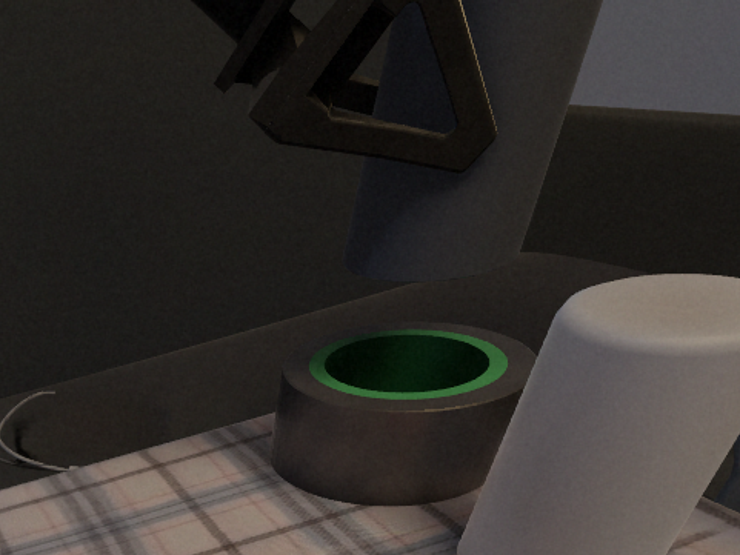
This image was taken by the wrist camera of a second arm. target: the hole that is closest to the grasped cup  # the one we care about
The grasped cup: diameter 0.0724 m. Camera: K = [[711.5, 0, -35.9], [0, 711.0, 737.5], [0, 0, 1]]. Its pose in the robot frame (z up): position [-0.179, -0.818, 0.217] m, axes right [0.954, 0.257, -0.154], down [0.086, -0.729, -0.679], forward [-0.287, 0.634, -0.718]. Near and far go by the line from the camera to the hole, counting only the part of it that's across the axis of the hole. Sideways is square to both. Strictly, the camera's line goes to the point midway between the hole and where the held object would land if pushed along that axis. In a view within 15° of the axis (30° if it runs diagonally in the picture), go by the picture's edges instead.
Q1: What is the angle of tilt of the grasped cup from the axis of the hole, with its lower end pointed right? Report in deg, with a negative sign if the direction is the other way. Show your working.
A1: Lower end at (427, 255)
50 mm back along its center line: (464, 117)
If it were straight, that would be at (464, 116)
The difference has a component of 0.0 px left
At about 2.8 px/mm, that's 0.0 / 2.8 = 0.0 mm
Its rear end leans asin(0.0 / 50) = 0° that way
So: 0

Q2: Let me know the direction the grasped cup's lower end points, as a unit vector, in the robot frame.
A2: [0.00, 0.02, -1.00]

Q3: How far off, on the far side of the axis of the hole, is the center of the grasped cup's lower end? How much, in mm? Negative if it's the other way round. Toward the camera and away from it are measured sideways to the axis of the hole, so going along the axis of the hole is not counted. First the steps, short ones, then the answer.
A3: Lower end at (427, 255), hole at (403, 362)
Gap along the axis ≈ 48.4 mm
Pushed straight in, it lands at (398, 363)
Its miss has a component of 1.9 px toward the camera
Scale that way ≈ 0.8 px/mm
Offset = 1.9 / 0.8 = 2.4 mm
So: -2.4

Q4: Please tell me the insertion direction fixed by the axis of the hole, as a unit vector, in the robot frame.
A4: [0.00, 0.00, -1.00]

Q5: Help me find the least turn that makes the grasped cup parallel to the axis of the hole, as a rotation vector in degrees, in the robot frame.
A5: [-1, 0, 0]

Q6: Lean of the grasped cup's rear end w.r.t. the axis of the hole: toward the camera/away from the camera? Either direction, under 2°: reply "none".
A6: none
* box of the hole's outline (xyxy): [324, 334, 489, 392]
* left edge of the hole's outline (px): (325, 360)
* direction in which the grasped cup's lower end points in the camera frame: [0.16, 0.67, 0.73]
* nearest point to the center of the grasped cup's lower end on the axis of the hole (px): (433, 253)
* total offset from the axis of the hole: 3.5 mm
